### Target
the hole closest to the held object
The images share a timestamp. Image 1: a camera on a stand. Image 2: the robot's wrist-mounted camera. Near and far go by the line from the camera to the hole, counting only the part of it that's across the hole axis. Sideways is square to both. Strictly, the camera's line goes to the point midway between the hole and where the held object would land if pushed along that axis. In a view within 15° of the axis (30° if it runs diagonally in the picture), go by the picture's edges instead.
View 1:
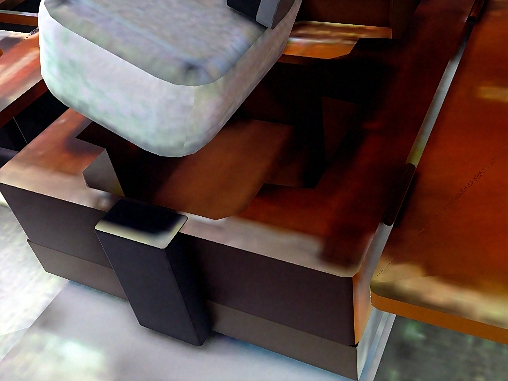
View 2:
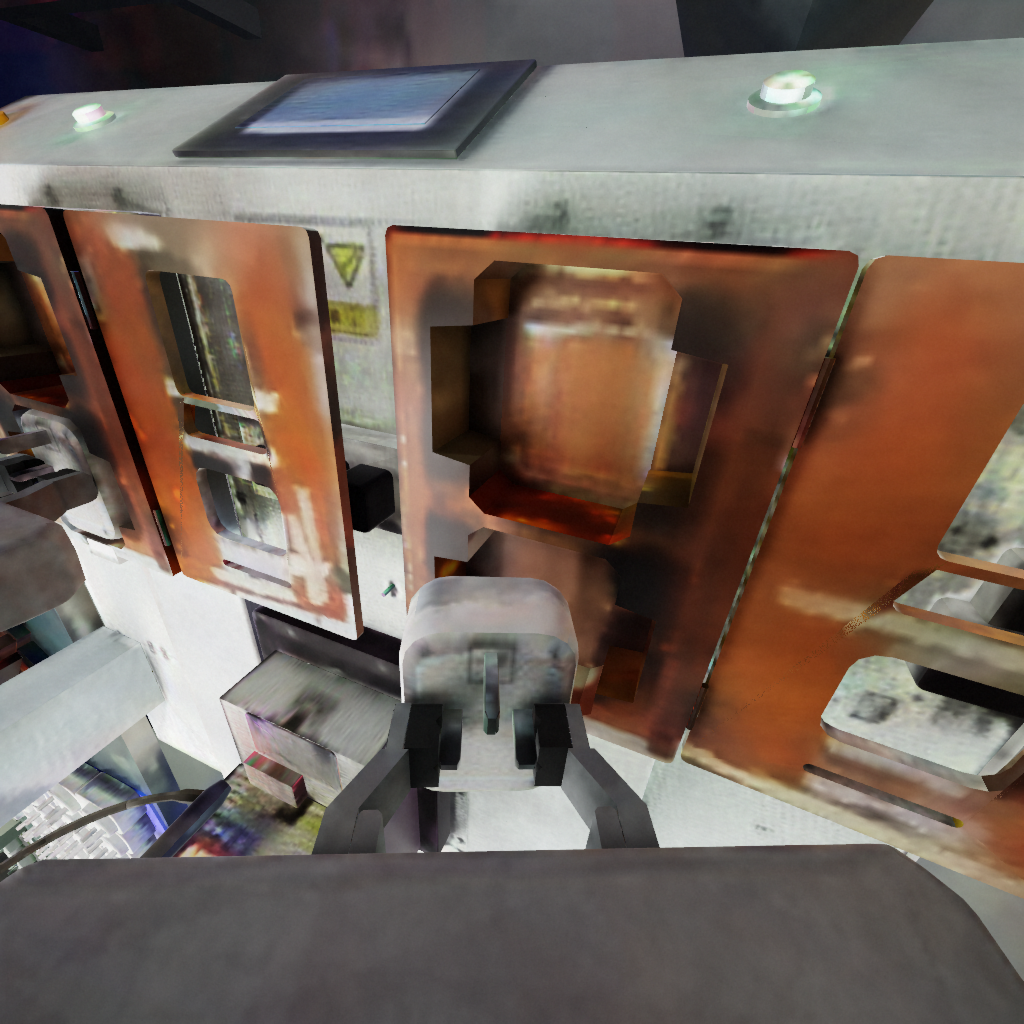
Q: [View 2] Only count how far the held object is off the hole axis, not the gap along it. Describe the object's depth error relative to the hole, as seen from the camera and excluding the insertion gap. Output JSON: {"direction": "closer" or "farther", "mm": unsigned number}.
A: {"direction": "farther", "mm": 4}
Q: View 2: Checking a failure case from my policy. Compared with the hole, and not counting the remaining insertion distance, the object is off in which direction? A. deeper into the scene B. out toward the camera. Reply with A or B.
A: A
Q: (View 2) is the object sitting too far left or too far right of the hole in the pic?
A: too far left
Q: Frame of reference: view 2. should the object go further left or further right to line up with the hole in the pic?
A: further right
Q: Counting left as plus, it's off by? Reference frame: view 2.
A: 10 mm
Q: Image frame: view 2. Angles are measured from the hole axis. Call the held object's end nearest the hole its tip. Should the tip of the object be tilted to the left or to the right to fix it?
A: The tip should be tilted to the right.
